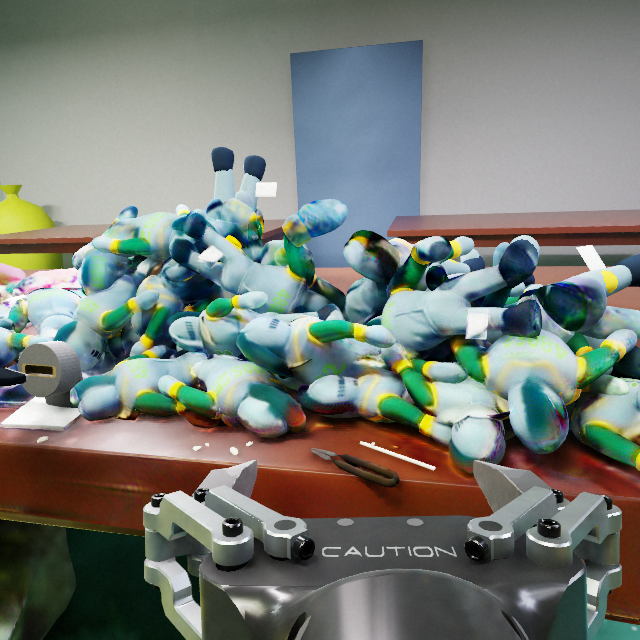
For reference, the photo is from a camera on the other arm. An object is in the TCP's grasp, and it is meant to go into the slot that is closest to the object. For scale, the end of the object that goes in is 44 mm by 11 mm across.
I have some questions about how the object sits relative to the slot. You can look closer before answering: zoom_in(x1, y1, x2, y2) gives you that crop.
zoom_in(0, 320, 100, 420)
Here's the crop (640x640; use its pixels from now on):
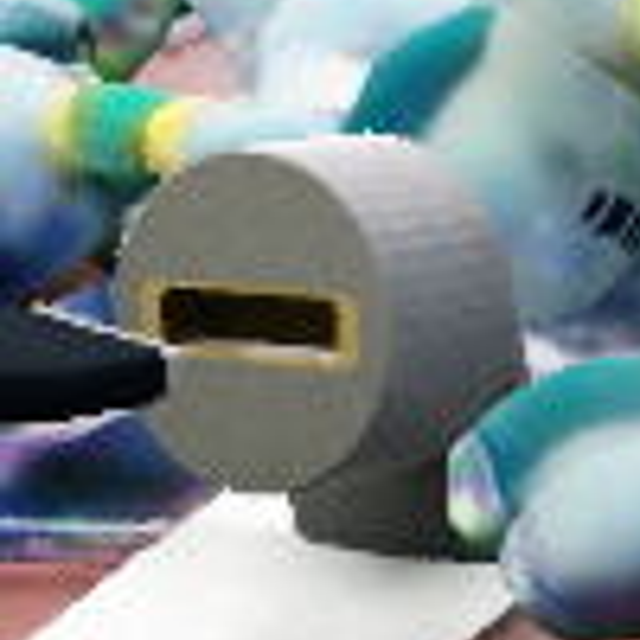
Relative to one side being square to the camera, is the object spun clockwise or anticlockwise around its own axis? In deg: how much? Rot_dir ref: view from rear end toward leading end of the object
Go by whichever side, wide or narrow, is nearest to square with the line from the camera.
20° clockwise
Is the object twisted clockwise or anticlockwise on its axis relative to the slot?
Clockwise
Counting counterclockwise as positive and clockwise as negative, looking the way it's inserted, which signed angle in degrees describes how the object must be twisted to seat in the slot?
8°
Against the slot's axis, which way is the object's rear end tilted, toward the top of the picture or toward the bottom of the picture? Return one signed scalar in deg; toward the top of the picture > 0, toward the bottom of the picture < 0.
0
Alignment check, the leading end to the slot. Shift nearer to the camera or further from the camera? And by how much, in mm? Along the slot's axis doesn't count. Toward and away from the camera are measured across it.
0 mm
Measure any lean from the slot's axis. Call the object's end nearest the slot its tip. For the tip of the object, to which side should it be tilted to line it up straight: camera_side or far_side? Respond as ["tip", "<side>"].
["tip", "far_side"]
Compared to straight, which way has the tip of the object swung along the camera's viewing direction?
Toward the camera
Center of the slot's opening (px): (248, 323)
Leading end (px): (108, 348)
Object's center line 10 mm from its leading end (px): (58, 357)
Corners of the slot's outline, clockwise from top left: (160, 285), (337, 299), (338, 362), (161, 347)
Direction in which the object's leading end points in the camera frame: [0.34, -0.06, 0.94]
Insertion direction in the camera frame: [0.28, -0.05, 0.96]
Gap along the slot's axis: 32 mm
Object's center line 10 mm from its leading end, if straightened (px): (61, 357)
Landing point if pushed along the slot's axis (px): (248, 323)
